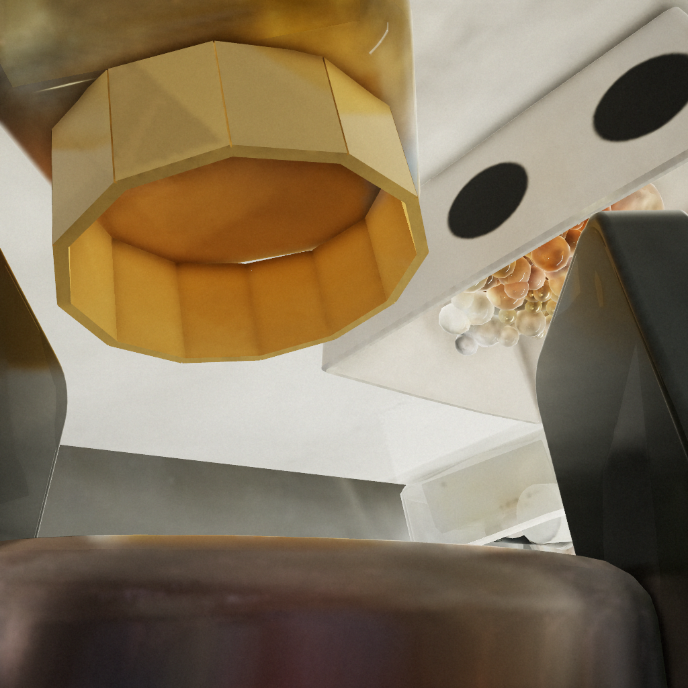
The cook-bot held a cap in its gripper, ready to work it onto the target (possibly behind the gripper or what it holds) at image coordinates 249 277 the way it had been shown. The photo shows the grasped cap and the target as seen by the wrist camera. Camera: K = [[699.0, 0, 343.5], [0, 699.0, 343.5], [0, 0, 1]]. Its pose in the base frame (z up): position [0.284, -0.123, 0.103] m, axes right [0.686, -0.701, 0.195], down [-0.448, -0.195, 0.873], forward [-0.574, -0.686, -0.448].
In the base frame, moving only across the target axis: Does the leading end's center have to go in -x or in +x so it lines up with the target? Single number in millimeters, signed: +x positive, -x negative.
-8
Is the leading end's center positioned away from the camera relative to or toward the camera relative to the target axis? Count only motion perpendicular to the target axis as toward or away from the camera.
toward
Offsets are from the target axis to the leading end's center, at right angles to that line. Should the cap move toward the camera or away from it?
away
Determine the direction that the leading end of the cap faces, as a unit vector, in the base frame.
[0.23, -0.08, -0.97]
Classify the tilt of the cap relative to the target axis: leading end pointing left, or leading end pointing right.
right
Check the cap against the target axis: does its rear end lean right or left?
left
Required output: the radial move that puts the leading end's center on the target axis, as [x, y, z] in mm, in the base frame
[-8.1, -7.2, 0.0]
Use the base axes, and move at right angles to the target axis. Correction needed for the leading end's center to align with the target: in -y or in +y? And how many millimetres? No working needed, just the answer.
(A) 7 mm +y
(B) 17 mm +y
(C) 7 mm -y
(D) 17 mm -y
C
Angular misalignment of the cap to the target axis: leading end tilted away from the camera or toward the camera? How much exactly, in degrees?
toward, 7°
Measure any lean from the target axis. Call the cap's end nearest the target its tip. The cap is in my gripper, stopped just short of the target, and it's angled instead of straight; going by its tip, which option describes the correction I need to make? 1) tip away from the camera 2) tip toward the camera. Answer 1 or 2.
1
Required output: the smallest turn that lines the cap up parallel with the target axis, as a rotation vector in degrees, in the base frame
[4, 13, 0]
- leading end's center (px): [297, 560]
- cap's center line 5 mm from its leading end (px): [294, 636]
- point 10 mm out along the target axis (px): [263, 361]
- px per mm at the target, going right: 9.6
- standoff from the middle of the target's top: 31 mm
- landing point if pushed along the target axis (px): [240, 212]
